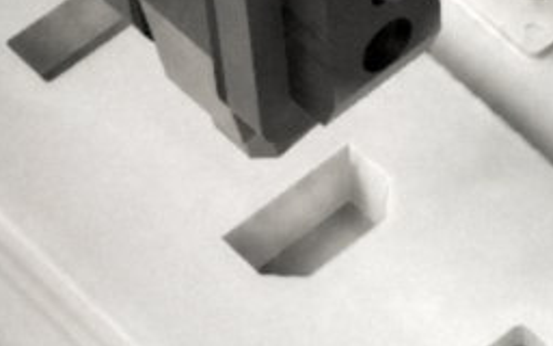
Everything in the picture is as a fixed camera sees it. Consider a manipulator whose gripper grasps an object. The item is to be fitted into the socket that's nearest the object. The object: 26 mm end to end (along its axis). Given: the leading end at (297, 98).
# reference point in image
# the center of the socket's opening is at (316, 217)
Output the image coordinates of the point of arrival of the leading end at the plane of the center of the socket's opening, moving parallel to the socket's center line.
(301, 223)
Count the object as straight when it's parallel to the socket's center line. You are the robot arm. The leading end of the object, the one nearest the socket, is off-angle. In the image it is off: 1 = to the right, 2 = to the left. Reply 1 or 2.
1
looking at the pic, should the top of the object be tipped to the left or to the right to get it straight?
right
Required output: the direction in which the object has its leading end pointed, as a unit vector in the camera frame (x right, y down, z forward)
[0.11, 0.49, 0.86]
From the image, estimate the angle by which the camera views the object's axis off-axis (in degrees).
34
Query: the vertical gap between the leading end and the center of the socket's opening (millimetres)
23.5
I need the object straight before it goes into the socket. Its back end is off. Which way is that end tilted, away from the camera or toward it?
Toward the camera.
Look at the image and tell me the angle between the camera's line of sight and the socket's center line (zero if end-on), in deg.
34
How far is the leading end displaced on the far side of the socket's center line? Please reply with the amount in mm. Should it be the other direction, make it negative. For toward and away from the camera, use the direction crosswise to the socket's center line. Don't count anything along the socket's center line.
-0.8
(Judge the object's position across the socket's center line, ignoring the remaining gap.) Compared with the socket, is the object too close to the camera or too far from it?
Too close
